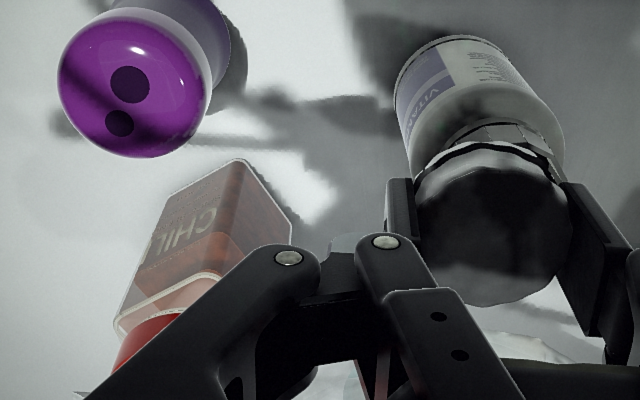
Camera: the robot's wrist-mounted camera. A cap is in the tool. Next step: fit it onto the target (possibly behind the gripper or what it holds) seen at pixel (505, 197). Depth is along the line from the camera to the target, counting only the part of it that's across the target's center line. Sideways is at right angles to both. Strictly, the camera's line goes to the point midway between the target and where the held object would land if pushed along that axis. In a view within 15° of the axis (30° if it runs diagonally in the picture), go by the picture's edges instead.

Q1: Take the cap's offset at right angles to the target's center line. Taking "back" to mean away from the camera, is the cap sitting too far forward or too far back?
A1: too far forward
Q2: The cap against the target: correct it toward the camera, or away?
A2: away
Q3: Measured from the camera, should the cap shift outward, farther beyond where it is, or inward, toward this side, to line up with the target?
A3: Outward
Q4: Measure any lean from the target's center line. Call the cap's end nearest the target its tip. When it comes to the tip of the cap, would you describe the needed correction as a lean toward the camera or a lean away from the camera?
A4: Toward
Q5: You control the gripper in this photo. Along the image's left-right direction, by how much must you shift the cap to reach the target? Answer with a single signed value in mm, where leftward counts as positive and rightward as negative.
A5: -7 mm
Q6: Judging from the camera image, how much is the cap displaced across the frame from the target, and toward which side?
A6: 7 mm toward the left
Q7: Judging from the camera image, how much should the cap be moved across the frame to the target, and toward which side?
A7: 7 mm toward the right
